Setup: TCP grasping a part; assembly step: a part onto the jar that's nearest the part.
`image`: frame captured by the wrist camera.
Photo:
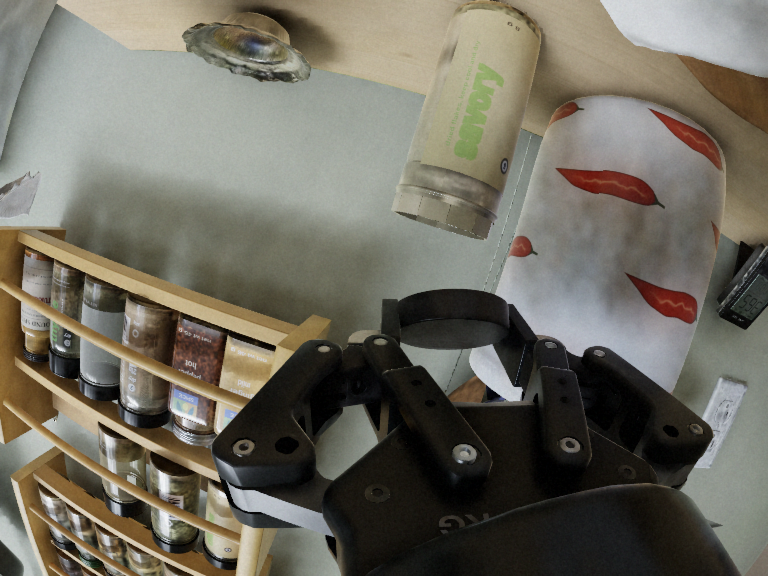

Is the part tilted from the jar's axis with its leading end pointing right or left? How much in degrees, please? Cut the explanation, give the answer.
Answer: Left, 17°
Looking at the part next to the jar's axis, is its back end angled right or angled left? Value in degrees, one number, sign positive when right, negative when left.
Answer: +17
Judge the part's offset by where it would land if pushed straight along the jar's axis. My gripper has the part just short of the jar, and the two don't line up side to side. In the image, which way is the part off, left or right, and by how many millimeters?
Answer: Right, 15.8 mm
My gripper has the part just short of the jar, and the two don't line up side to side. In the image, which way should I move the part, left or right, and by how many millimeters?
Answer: Left, 15.8 mm
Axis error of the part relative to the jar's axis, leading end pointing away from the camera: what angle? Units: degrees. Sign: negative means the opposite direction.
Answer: +29
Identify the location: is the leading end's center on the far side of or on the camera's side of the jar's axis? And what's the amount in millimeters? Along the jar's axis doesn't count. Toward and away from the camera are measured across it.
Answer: Unclear from this view: probably between 10.0 mm to the camera's side and 12.0 mm to the far side. I'd look again from closer, or from another side.
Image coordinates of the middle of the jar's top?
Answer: [439, 225]
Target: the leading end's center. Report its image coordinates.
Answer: [450, 310]
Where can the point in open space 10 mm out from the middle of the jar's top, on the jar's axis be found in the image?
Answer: [432, 247]
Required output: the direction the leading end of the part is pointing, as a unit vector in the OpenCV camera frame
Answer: [0.04, -0.92, 0.39]
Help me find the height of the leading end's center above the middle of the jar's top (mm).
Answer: 33.6 mm
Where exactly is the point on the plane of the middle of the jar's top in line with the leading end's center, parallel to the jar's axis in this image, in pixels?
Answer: [474, 236]
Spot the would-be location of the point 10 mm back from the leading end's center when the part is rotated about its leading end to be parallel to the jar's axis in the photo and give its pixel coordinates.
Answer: [443, 331]
